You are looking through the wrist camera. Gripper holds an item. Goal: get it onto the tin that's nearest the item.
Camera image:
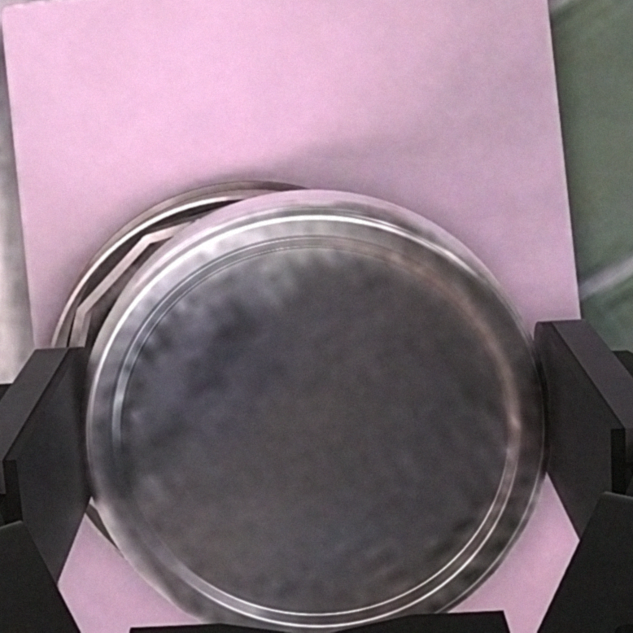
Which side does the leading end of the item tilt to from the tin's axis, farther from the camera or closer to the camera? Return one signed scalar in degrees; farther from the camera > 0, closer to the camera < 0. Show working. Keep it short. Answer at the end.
If it were straight, the item would be seen about 20° from end-on
It's seen about 24° from end-on
Its rear end leans 24 - 20 = 4° farther from the camera, so its leading end points closer to the camera
=> -4
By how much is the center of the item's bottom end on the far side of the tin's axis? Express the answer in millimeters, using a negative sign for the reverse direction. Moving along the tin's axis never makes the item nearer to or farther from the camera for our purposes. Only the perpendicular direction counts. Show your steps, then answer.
Leading end at (313, 409), tin at (250, 401)
Gap along the axis ≈ 4.3 mm
Pushed straight on, it lands at (313, 399)
Its miss has a component of 8.6 px closer to the camera
Scale that way ≈ 6.41 px/mm
Offset = 8.6 / 6.41 = 1.3 mm
=> -1.3
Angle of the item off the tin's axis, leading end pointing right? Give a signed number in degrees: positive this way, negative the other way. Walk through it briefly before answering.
Leading end at (313, 409)
10 mm back along its center line: (314, 439)
If it were straight, that would be at (313, 434)
The difference has a component of 1.2 px right
At about 7.21 px/mm, that's 1.2 / 7.21 = 0.2 mm
Its rear end leans asin(0.2 / 10) = 1° that way, so its leading end points left
=> -1
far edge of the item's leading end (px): (293, 616)
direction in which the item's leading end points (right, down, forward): [0.02, -0.13, 0.99]
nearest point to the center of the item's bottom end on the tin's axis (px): (248, 411)
